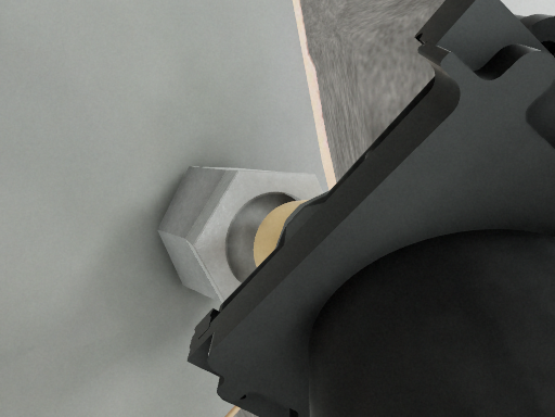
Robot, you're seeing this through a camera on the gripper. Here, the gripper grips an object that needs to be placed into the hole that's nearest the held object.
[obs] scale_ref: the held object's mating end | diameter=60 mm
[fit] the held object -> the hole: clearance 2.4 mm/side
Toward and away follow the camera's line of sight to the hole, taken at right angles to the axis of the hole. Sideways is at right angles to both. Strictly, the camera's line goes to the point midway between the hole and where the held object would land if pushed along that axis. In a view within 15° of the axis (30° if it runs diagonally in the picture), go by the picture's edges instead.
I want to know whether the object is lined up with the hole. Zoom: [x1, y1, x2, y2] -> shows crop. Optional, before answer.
[210, 120, 430, 340]
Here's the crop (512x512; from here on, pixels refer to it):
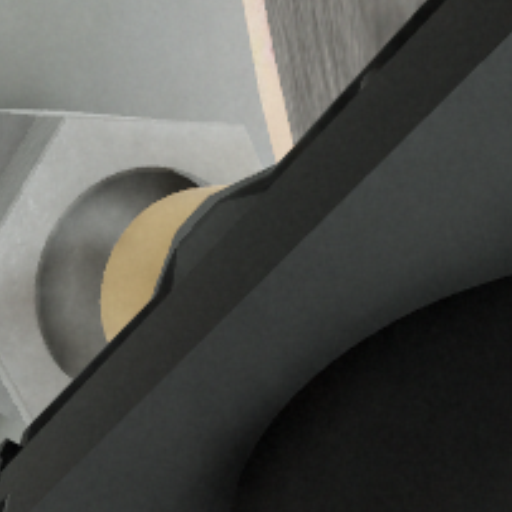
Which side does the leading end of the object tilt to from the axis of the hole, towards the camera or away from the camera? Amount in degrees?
0°
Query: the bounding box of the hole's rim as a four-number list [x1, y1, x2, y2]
[34, 166, 256, 405]
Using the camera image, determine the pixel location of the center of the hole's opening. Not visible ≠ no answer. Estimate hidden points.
x=151, y=286
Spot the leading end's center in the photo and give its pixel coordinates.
x=199, y=293
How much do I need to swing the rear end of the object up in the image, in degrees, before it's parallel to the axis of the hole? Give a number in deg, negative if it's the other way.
1
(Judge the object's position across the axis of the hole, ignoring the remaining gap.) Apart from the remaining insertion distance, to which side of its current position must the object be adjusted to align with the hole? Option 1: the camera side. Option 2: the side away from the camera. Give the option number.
1
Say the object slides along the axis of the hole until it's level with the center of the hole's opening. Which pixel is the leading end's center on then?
x=190, y=290
